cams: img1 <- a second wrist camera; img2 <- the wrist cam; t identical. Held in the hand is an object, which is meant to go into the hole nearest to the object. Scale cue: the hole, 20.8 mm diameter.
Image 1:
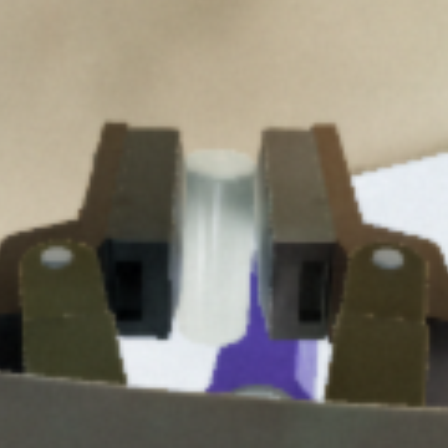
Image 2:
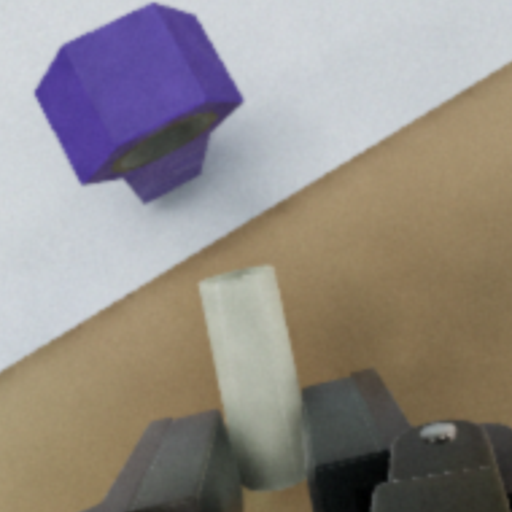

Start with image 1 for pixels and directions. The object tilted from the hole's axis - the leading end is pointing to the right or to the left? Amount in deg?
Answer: left, 18 degrees

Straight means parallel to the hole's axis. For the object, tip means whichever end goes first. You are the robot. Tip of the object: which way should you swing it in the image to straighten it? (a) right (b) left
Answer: a

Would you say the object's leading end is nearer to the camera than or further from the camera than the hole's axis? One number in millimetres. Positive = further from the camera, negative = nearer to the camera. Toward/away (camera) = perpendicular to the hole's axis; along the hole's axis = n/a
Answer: -2.1

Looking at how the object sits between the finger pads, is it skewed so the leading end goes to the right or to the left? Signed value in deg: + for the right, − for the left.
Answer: -1
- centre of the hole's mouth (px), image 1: (245, 420)
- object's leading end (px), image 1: (211, 327)
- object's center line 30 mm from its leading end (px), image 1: (217, 201)
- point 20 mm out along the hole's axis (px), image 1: (223, 358)
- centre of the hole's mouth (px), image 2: (165, 142)
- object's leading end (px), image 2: (235, 274)
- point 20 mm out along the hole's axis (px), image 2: (211, 226)
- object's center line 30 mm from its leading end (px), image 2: (268, 428)
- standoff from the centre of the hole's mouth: 30.8 mm
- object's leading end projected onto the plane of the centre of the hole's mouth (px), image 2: (163, 141)
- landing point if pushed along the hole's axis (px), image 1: (245, 426)

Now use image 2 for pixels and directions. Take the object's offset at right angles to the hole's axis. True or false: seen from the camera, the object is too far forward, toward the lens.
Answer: True

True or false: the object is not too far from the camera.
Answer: True

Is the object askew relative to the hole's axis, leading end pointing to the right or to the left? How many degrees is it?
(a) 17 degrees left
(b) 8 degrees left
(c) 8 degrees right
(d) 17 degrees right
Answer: d

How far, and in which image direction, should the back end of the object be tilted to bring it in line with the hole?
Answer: 17° to the right
